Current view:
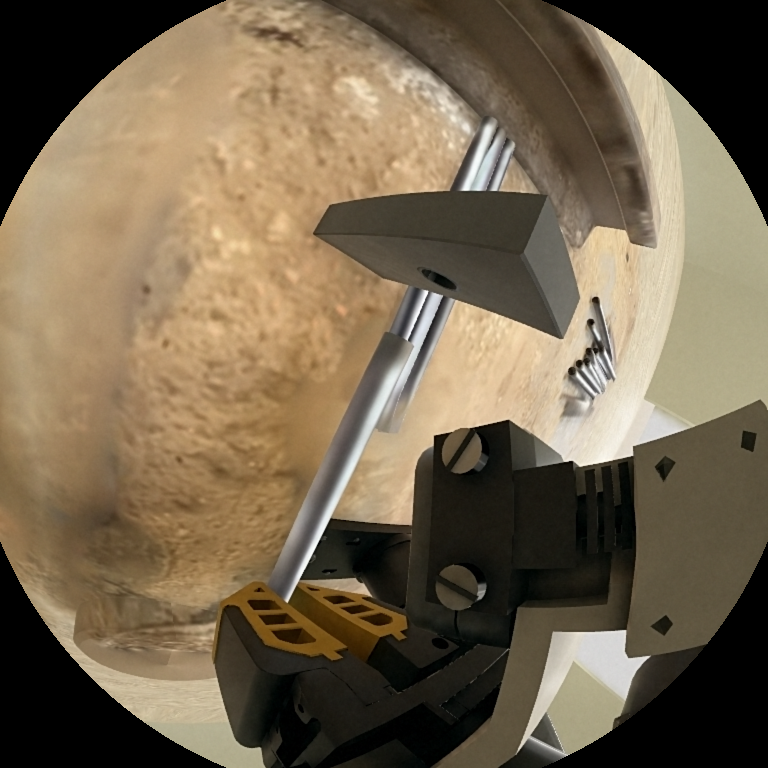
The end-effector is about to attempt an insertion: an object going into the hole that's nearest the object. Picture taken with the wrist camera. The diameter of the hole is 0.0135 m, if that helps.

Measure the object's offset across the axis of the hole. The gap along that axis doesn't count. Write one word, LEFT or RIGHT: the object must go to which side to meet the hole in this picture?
RIGHT
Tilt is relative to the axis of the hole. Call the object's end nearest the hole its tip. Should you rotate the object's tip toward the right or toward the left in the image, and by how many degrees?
Toward the right, 1.7°
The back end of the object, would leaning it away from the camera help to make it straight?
Yes
